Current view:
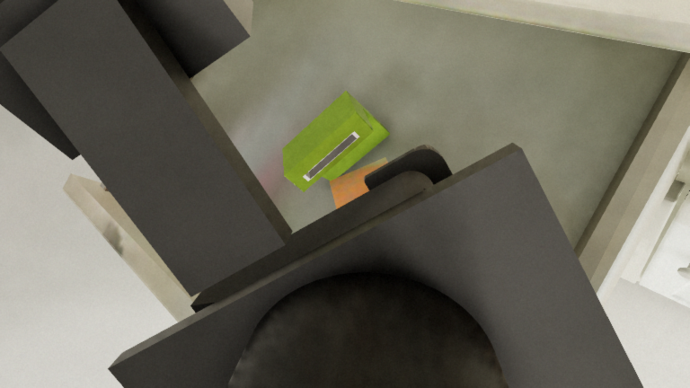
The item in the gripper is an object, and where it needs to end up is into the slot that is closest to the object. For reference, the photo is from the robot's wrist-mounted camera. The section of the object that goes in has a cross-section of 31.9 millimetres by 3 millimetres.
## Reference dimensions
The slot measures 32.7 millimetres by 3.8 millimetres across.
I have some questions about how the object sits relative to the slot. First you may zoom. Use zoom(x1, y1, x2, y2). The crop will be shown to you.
zoom(270, 70, 430, 230)
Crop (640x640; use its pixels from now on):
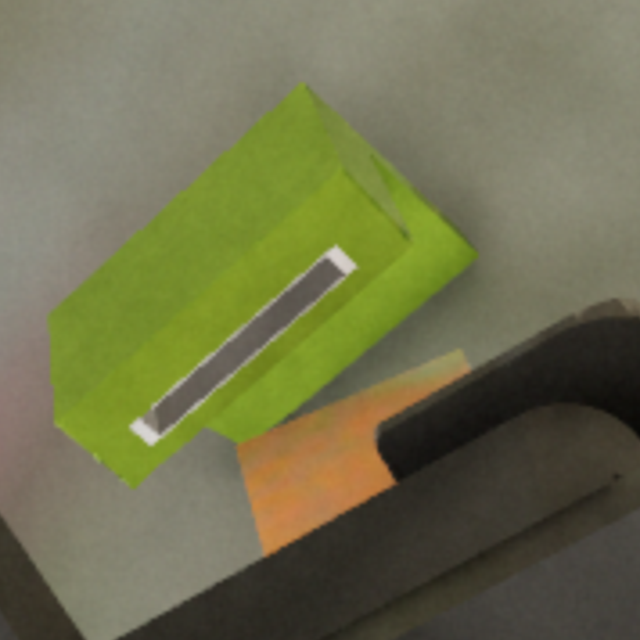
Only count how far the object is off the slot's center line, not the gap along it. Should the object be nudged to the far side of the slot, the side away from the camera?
No
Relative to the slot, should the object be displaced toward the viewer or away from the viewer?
Toward the viewer
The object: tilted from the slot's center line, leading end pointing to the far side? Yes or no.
No
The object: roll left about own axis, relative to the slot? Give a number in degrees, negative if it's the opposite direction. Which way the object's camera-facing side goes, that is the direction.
-17
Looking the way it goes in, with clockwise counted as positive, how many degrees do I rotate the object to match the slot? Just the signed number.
-17
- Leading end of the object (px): [350, 404]
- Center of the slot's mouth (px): [241, 348]
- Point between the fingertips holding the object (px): [414, 612]
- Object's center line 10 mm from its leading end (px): [367, 453]
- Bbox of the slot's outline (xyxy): [139, 255, 346, 436]
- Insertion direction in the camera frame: [-0.15, -0.53, 0.84]
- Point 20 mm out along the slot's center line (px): [261, 424]
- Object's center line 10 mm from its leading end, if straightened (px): [364, 442]
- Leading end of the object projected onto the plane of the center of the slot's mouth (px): [346, 392]
